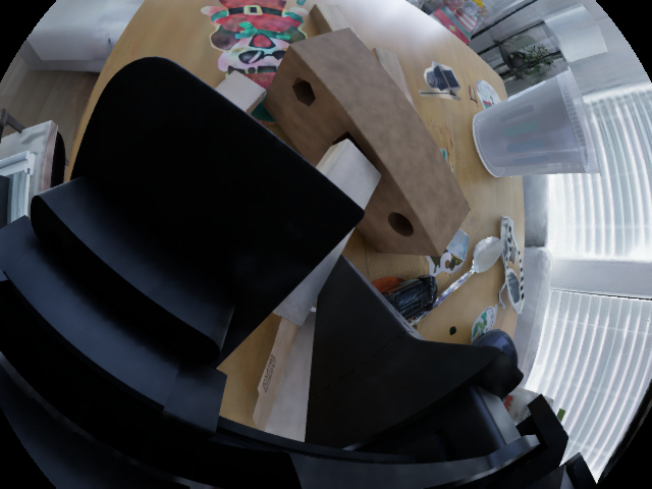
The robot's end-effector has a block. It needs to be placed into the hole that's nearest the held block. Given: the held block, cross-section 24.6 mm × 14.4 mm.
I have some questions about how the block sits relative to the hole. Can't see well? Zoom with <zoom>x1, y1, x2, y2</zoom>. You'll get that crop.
<zoom>290, 120, 410, 240</zoom>
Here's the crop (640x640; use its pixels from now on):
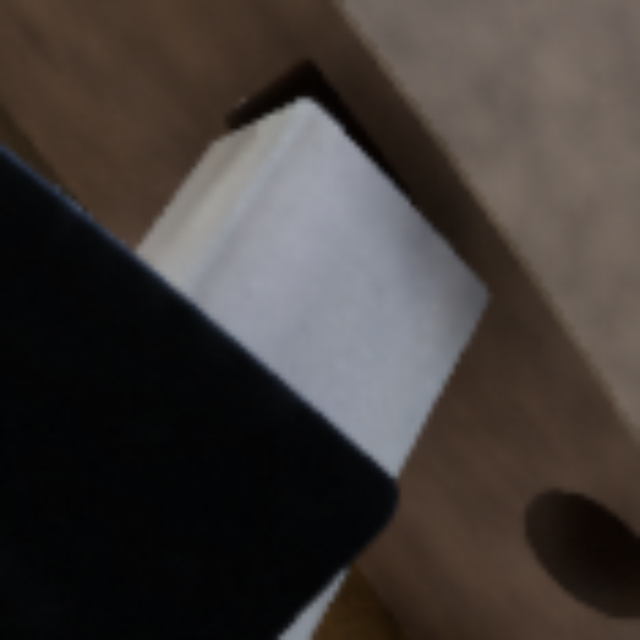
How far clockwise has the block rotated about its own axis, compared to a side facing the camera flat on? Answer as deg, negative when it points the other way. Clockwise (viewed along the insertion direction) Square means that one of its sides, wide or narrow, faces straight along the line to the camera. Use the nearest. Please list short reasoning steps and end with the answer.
Across its leading end, its midline runs from (256, 119) to (438, 310)
Square to the camera, that would run from (229, 147) to (472, 290)
So it's rolled about 26° clockwise
So: 26
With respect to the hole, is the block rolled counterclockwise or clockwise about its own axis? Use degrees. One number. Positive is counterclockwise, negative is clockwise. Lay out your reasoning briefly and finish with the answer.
Across its leading end, its midline runs from (256, 119) to (438, 310)
Matched to the hole, that would run from (246, 126) to (450, 306)
So it's rolled about 8° clockwise
So: -8
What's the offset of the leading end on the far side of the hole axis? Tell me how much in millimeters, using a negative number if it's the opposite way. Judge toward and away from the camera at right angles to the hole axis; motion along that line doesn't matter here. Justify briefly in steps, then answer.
Leading end at (352, 217), hole at (349, 204)
Gap along the axis ≈ 4.4 mm
Pushed straight in, it lands at (383, 192)
Its miss has a component of 33.3 px toward the camera
Scale that way ≈ 6.57 px/mm
Offset = 33.3 / 6.57 = 5.1 mm
So: -5.1
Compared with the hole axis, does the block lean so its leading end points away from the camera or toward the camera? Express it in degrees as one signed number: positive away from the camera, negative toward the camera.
2
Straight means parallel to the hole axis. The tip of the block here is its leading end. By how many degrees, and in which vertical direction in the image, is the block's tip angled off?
16° up
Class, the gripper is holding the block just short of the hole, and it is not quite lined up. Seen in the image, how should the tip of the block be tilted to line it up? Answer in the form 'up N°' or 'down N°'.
down 16°
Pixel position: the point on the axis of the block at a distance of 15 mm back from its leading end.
(276, 342)
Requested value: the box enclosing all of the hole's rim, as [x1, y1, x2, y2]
[221, 53, 486, 338]
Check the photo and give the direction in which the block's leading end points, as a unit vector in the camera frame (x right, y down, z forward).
[0.47, -0.84, 0.28]
